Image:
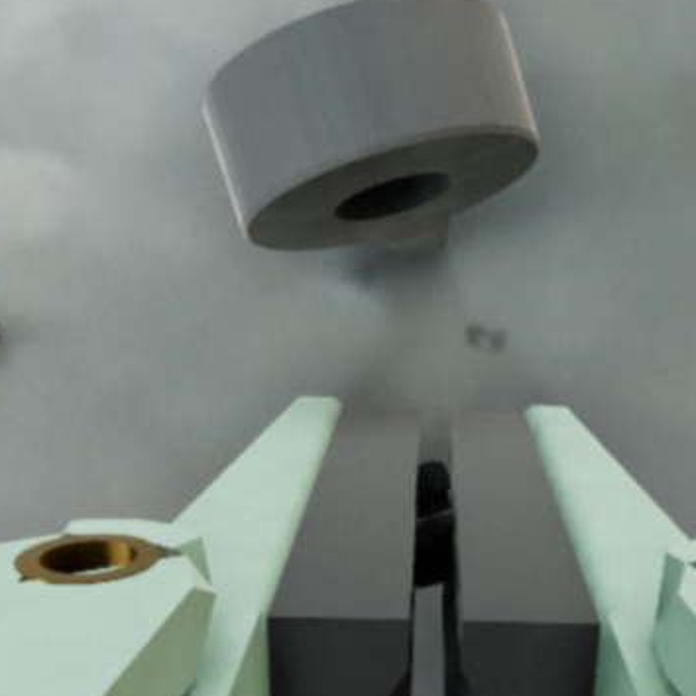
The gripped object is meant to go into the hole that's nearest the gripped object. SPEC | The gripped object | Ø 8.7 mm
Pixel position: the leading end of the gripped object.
x=417, y=465

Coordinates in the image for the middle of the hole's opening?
x=394, y=197

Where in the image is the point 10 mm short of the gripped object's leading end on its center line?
x=448, y=563

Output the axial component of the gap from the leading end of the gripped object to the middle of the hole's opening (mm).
25.2

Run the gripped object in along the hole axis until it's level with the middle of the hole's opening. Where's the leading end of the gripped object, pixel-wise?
x=338, y=207

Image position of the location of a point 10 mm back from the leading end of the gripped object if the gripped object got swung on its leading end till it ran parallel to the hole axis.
x=447, y=563

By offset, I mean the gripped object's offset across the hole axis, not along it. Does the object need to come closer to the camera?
No.

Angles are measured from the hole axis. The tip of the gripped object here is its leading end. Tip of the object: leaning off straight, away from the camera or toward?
Away

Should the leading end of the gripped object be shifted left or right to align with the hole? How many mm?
5.3 mm right
